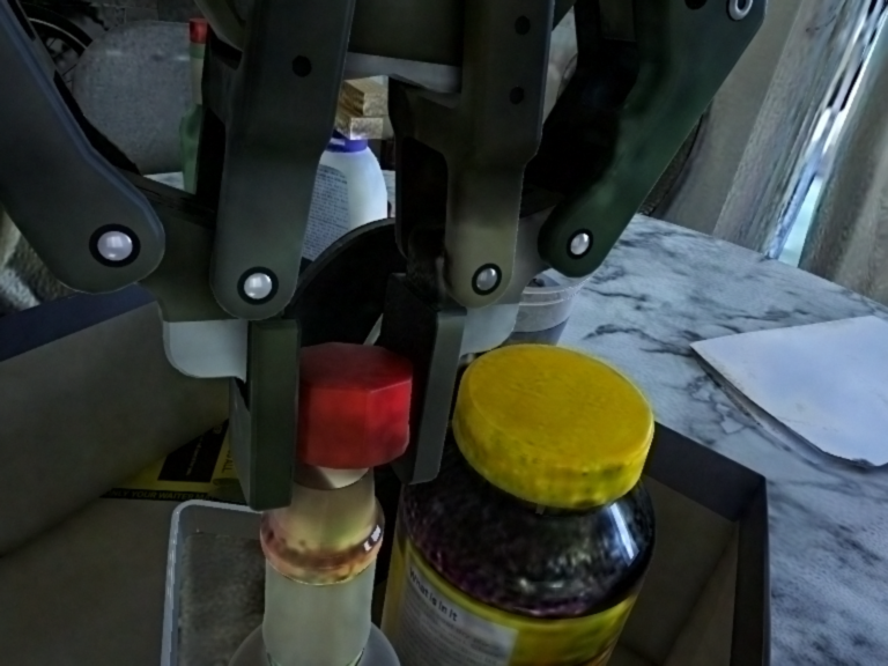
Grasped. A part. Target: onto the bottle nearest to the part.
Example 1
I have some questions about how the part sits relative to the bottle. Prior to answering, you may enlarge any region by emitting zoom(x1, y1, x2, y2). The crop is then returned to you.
zoom(200, 320, 460, 580)
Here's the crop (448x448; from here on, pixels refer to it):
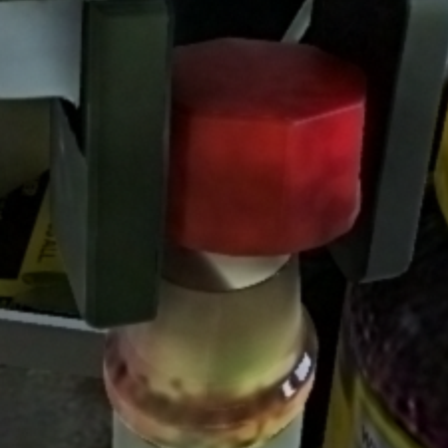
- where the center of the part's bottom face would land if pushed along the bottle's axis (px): [244, 262]
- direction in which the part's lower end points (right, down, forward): [-0.09, 0.95, 0.29]
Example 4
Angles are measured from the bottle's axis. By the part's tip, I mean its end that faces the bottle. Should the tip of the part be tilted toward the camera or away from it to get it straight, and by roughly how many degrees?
Away from the camera, 15°
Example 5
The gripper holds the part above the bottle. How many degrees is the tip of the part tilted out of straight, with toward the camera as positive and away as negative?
+15°
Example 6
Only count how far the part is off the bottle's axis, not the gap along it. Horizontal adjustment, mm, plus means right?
-3.0 mm
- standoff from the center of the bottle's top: 9.2 mm
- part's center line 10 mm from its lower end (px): [252, 115]
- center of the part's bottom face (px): [248, 200]
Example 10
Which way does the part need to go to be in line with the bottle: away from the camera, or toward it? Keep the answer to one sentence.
It needs to go away from the camera.
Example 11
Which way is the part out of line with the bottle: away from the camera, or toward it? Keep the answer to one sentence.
It is out of line toward the camera.
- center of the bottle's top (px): [219, 234]
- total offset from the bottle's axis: 5.3 mm
